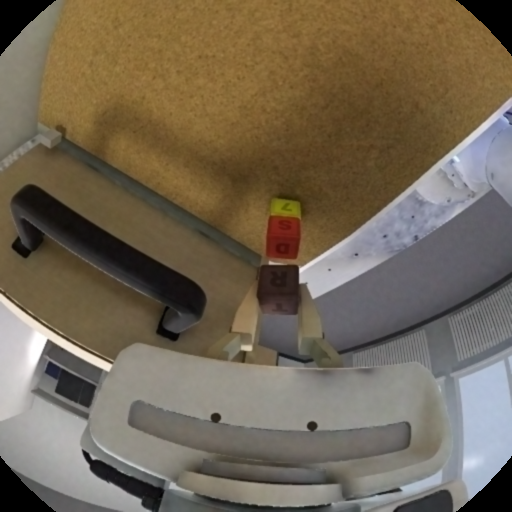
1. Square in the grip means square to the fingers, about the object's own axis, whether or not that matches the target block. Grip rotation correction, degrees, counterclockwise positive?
-6°
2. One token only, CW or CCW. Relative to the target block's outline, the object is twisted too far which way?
CCW
